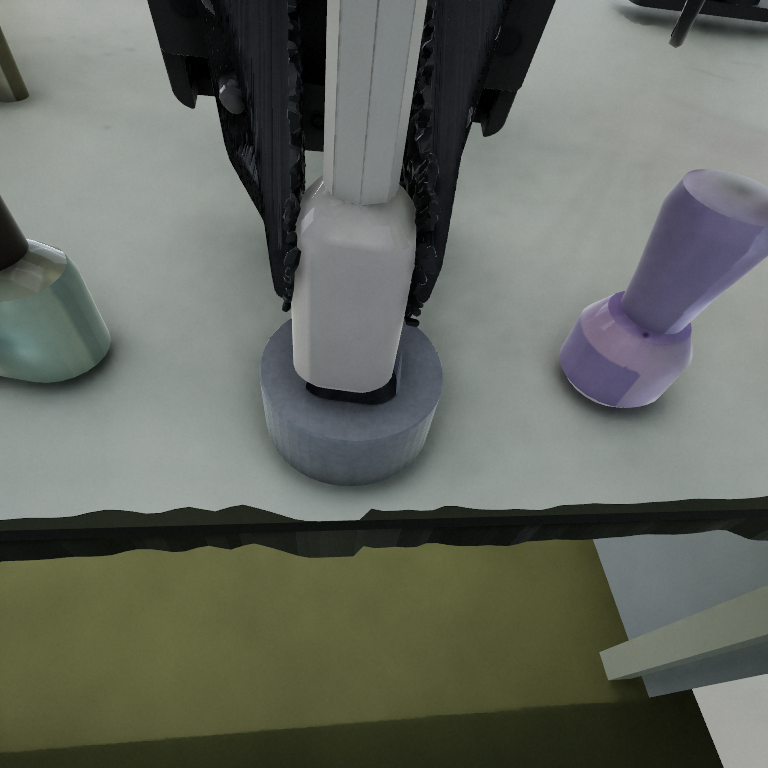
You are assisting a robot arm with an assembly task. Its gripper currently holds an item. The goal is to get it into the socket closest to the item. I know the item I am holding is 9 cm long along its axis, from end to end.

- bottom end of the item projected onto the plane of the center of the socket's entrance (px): (344, 369)

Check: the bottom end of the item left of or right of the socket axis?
left
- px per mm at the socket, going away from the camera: 3.1
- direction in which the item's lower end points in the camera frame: [-0.12, 0.63, 0.77]

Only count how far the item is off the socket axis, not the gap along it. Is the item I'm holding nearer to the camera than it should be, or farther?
It's nearer than it should be.
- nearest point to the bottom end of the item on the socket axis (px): (354, 353)
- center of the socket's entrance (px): (353, 363)
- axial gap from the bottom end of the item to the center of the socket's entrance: 3.9 mm
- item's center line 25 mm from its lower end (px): (353, 271)
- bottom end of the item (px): (345, 358)
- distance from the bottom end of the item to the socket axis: 2.9 mm
